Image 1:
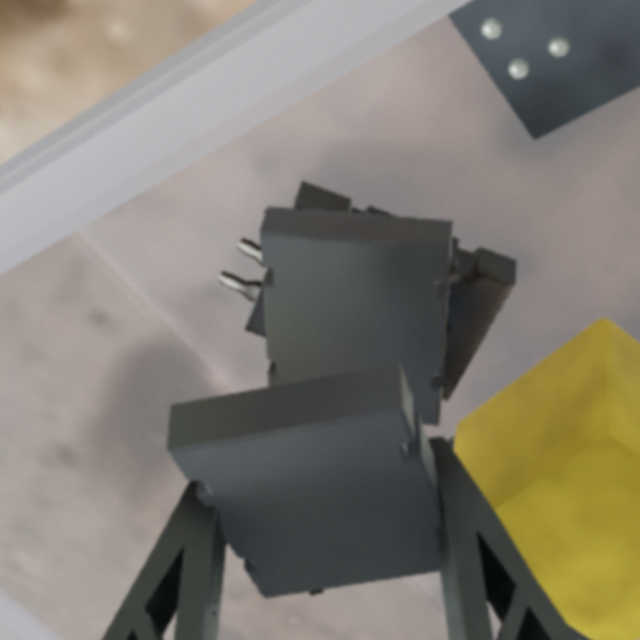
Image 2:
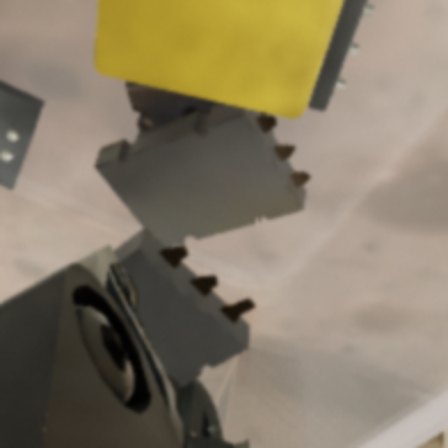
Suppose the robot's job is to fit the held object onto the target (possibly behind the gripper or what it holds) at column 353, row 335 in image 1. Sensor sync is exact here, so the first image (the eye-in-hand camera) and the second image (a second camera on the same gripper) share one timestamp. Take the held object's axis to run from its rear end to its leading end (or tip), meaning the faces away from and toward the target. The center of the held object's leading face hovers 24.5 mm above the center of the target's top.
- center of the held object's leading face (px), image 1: (325, 467)
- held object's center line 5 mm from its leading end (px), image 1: (326, 515)
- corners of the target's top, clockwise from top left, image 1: (258, 231), (451, 247), (439, 428), (268, 412)
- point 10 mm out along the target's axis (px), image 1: (340, 399)
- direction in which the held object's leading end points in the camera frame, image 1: [-0.04, -0.73, 0.68]
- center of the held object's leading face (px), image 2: (129, 323)
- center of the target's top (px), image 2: (197, 190)
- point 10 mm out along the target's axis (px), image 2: (185, 238)
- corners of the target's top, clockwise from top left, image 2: (92, 167), (243, 113), (304, 212), (160, 252)
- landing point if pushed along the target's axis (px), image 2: (164, 196)
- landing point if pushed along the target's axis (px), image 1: (360, 296)
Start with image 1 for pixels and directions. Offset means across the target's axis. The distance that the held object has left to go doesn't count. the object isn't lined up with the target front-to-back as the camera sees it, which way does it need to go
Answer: back, away from the camera
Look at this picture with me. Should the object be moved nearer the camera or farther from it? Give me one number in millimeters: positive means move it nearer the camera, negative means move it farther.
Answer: -5.5 mm
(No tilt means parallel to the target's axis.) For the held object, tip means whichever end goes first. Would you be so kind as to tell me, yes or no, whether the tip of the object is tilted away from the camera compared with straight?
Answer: No
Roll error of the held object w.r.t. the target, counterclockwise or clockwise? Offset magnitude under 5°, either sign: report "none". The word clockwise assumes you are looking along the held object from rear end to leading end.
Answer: counterclockwise
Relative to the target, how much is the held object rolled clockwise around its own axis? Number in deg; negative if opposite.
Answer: -14
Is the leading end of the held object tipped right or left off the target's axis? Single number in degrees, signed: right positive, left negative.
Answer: -10
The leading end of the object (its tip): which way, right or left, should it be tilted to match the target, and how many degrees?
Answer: Right, 10°
